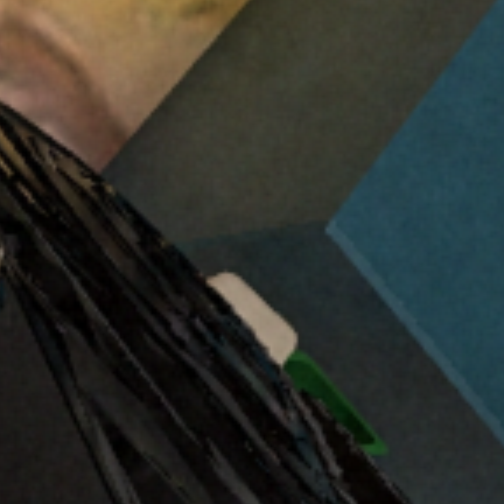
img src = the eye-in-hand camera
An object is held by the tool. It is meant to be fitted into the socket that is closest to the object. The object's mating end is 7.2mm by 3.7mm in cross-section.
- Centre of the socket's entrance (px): (322,402)
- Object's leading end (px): (256,305)
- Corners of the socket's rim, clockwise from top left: (266,361), (307,360), (379,444), (337,443)
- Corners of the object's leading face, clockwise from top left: (207,273), (231,264), (306,337), (280,345)
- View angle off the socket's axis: 65.1°
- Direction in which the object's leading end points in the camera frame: [0.59, -0.70, 0.41]
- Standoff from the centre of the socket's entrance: 1.2 mm
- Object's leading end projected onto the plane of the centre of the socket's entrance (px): (267,291)

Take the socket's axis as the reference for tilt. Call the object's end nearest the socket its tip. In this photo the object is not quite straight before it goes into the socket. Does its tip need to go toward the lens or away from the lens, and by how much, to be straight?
Away from the lens, 3.3°

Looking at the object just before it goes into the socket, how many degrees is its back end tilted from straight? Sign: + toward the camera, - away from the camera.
-3.3°

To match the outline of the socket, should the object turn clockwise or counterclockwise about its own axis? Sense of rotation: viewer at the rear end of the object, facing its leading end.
Clockwise

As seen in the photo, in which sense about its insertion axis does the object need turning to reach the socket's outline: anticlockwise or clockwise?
clockwise

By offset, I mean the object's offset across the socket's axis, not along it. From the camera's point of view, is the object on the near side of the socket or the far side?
The near side.

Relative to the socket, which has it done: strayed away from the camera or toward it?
toward

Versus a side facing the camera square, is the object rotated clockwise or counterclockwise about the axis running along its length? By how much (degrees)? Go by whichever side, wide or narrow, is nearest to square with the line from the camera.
13.8° clockwise
